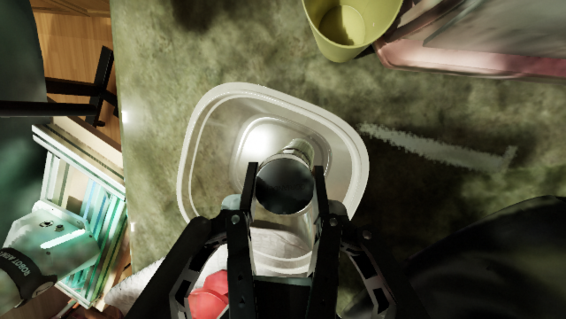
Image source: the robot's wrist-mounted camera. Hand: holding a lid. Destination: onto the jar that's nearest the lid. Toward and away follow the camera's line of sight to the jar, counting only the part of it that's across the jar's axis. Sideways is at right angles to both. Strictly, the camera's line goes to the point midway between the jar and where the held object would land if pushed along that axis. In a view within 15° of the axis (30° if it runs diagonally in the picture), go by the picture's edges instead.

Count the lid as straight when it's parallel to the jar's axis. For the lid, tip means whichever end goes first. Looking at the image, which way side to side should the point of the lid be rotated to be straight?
Right

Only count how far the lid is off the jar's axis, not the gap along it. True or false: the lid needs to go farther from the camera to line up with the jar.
True

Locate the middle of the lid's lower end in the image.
[284, 180]

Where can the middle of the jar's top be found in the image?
[288, 170]

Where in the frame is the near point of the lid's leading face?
[297, 155]

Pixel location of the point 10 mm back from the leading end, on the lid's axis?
[284, 185]

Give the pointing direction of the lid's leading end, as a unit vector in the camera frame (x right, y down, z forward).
[0.00, -0.24, 0.97]

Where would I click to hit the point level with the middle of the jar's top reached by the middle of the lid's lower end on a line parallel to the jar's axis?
[290, 168]

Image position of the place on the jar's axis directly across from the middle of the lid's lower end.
[281, 182]

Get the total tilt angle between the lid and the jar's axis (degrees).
11°
